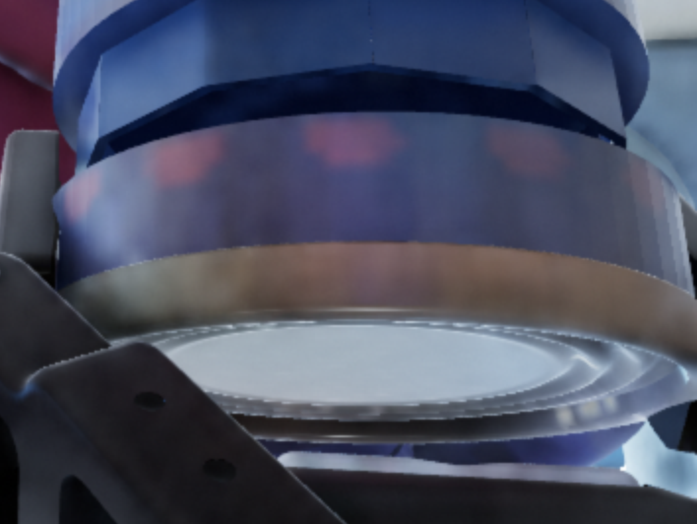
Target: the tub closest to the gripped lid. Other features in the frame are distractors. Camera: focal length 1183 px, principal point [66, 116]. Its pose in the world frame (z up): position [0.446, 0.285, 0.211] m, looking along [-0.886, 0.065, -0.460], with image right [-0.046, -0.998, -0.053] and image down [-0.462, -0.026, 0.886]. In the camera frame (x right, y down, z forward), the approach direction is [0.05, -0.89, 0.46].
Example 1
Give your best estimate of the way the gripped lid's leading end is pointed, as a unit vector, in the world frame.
[0.07, 0.00, -1.00]
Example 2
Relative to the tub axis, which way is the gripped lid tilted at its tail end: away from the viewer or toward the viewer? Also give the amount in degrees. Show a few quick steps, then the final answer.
Leading end at [345, 232]
10 mm back along its center line: [349, 312]
If it were straight, that would be at [350, 310]
The difference has a component of 1.9 px away from the viewer
At about 2.68 px/mm, that's 1.9 / 2.68 = 0.7 mm
Its tail end leans asin(0.7 / 10) = 4° that way, so its leading end points toward the viewer
=> away, 4°
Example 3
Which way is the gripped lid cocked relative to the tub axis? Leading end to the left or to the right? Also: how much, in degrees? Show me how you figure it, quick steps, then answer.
Leading end at [345, 232]
10 mm back along its center line: [349, 312]
If it were straight, that would be at [350, 310]
The difference has a component of 1.0 px to the left
At about 8.65 px/mm, that's 1.0 / 8.65 = 0.1 mm
Its tail end leans asin(0.1 / 10) = 1° that way, so its leading end points to the right
=> right, 1°
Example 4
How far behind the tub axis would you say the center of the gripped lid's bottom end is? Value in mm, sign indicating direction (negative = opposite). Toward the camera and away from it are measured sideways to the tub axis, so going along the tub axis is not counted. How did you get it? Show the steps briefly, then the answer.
Leading end at [345, 232], tub at [339, 200]
Gap along the axis ≈ 4.1 mm
Pushed straight on, it lands at [343, 201]
Its miss has a component of 0.9 px away from the viewer
Scale that way ≈ 3.22 px/mm
Offset = 0.9 / 3.22 = 0.3 mm
=> 0.3
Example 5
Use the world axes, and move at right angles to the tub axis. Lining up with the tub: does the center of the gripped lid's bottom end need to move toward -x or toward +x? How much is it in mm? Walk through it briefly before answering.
Move to the right ≈ -0.6 mm, along [0.18, -0.98, 0.00]
Move away from the viewer ≈ -0.3 mm, along [-0.98, -0.18, 0.00]
x: -0.6 × 0.18 + -0.3 × -0.98 = 0.2 mm
=> +x, 0.2 mm
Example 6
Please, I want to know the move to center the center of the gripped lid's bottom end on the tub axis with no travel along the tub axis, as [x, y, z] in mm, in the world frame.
[0.2, 0.6, 0.0]
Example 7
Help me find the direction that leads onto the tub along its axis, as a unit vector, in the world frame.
[0.00, 0.00, -1.00]
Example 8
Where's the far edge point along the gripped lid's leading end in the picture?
[349, 307]
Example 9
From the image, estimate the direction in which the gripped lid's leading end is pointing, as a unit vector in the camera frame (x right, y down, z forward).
[0.05, -0.92, 0.40]
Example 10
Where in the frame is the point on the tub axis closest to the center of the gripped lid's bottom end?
[340, 231]
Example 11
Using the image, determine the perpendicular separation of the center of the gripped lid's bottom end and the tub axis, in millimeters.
0.6 mm
